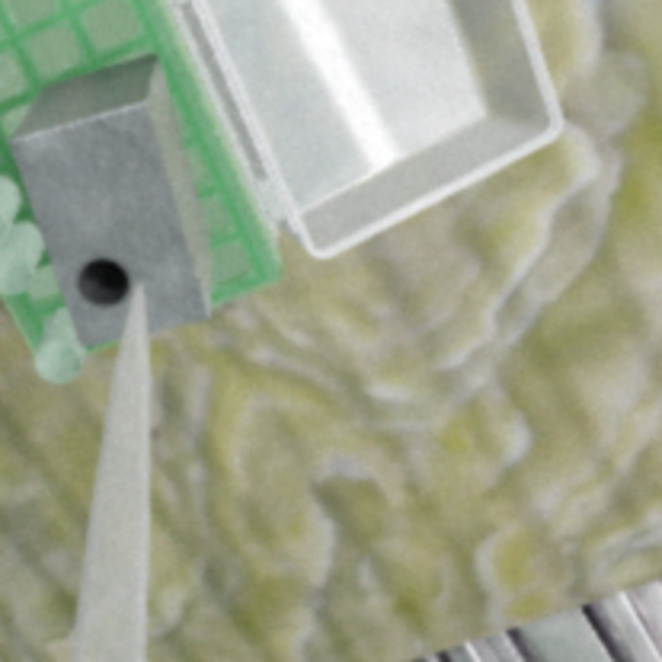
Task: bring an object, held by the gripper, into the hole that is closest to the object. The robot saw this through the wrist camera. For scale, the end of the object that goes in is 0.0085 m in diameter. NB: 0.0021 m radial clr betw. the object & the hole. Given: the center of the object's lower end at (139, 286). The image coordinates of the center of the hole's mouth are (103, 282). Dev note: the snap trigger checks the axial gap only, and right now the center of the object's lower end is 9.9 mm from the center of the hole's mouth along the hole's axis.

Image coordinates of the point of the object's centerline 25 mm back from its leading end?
(134, 346)

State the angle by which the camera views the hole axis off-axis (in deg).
25.4

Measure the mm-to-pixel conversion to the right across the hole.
4.0

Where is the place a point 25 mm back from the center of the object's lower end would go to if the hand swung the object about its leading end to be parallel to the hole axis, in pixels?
(132, 335)

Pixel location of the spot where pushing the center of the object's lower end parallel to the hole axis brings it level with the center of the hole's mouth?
(142, 269)

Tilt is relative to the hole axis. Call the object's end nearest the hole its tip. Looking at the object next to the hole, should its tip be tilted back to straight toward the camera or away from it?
Its tip should be tilted back away from the camera.

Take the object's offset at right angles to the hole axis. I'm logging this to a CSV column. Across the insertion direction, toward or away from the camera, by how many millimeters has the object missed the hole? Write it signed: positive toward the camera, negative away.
5.6

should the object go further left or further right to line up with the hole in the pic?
further left

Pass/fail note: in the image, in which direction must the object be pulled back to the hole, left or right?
Left

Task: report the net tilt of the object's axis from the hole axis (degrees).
6.6
